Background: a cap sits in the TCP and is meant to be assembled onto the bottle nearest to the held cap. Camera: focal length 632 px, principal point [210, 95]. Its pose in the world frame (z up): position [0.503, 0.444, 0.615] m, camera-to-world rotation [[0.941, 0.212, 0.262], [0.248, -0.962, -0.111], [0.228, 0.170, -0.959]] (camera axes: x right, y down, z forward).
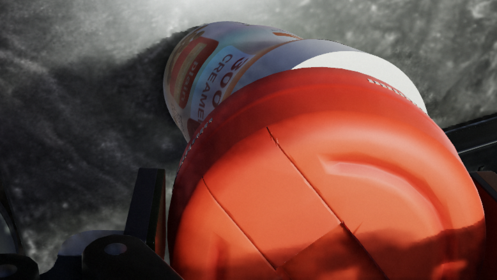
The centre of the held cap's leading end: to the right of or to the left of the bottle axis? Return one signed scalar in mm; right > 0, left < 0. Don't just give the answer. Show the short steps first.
Leading end at [308, 200], bottle at [339, 153]
Gap along the axis ≈ 33.0 mm
Pushed straight on, it lands at [269, 166]
Its miss has a component of 69.4 px left
Scale that way ≈ 2.92 px/mm
Offset = 69.4 / 2.92 = 23.8 mm
Final answer: -23.8
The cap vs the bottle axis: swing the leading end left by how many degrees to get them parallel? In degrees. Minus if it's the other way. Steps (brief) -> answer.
Leading end at [308, 200]
30 mm back along its center line: [329, 266]
If it were straight, that would be at [359, 244]
The difference has a component of 26.9 px left
At about 4.15 px/mm, that's 26.9 / 4.15 = 6.5 mm
Its tail end leans asin(6.5 / 30) = 13° that way, so its leading end points right
Final answer: 13
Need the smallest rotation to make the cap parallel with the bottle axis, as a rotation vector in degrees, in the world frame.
[-12, 10, 0]
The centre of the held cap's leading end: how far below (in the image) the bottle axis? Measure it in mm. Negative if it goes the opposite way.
2.7
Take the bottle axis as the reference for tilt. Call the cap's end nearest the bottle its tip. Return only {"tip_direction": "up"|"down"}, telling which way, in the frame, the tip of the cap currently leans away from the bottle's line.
{"tip_direction": "up"}
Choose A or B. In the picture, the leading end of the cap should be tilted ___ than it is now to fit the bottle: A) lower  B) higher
A
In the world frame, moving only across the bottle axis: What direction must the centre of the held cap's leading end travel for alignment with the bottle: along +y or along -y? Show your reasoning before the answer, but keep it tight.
Move right ≈ 23.8 mm, along [0.97, 0.25, 0.00]
Move toward the bottom of the picture ≈ -2.7 mm, along [0.25, -0.97, 0.00]
y: 23.8 × 0.25 + -2.7 × -0.97 = 8.6 mm
Final answer: +y
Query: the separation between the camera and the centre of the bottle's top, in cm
21.2 cm
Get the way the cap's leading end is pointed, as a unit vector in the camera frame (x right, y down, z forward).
[-0.01, -0.33, 0.94]
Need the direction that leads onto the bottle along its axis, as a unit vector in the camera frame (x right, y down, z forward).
[-0.23, -0.17, 0.96]
